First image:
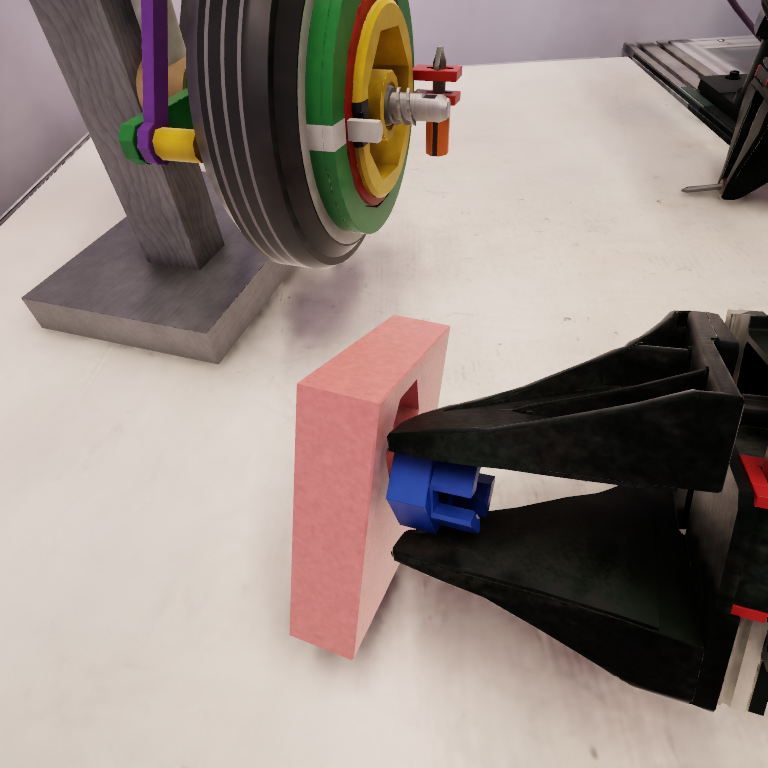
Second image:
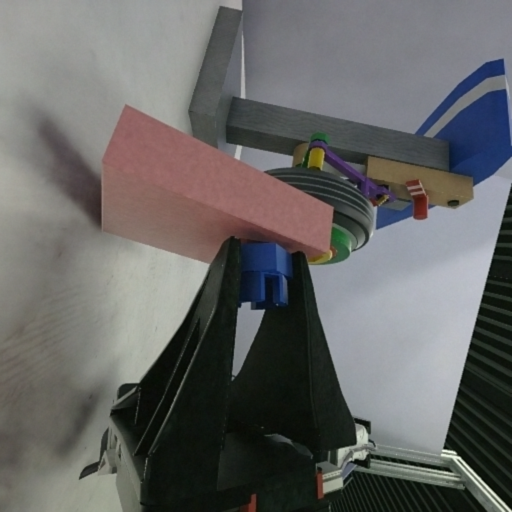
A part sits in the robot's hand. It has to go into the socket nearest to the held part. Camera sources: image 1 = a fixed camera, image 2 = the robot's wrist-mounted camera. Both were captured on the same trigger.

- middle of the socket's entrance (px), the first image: (403, 430)
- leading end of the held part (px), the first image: (408, 470)
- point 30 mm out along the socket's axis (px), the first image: (494, 454)
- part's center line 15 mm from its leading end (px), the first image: (454, 480)
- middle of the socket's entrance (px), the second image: (258, 251)
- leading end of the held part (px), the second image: (256, 254)
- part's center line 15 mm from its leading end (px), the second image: (256, 285)
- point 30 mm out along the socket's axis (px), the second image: (248, 308)
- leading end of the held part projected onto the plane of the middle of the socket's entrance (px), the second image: (258, 242)
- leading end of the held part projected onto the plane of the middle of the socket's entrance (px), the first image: (389, 465)
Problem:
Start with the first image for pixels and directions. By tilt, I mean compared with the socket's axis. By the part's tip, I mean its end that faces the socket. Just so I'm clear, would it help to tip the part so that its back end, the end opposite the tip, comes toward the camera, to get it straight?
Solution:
No
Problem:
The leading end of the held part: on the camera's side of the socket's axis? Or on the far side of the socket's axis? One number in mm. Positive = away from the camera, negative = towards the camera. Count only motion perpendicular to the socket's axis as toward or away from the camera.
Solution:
-6.6
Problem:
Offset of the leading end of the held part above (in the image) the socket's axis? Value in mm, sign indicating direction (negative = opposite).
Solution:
-11.9
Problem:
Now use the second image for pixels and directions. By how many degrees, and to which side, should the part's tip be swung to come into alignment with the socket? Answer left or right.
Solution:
11 degrees, right
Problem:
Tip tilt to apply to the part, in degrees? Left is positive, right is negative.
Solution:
-11°
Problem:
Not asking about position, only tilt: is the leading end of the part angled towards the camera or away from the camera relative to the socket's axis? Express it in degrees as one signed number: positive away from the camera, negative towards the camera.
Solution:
+2
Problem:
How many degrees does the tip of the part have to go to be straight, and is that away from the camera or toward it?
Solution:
2°, toward the camera
